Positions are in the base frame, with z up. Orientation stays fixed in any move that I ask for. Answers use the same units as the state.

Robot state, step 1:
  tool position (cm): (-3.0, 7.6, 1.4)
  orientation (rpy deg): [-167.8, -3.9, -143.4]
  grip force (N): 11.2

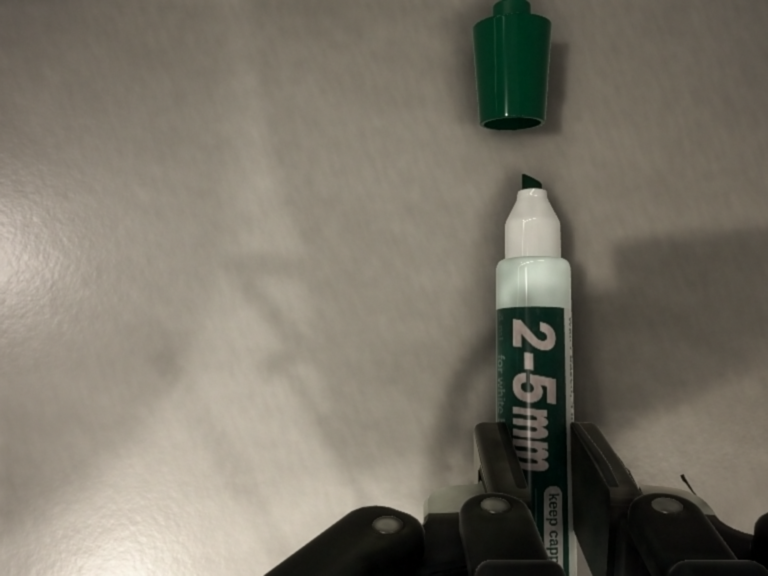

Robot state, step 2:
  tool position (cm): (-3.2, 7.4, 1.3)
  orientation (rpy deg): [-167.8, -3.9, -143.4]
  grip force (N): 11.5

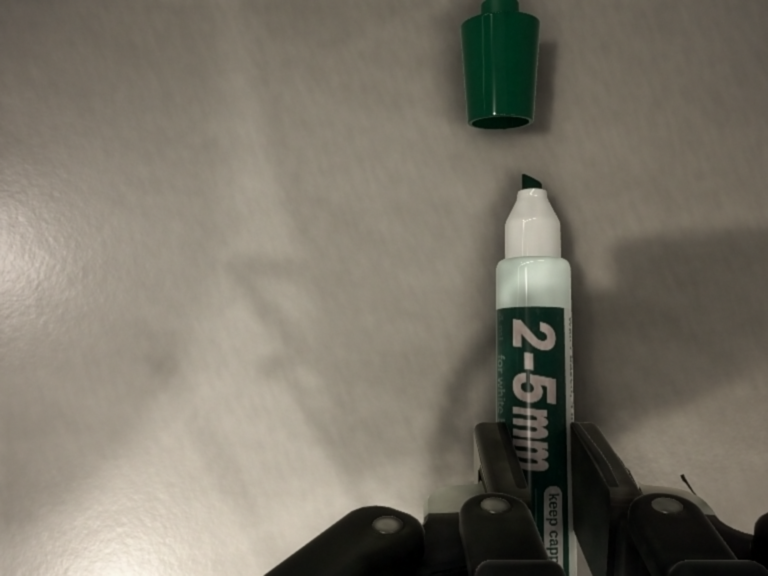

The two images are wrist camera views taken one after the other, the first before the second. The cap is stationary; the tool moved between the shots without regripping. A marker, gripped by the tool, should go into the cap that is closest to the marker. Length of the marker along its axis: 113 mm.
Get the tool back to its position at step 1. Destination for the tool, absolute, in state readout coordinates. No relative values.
(-3.0, 7.6, 1.4)
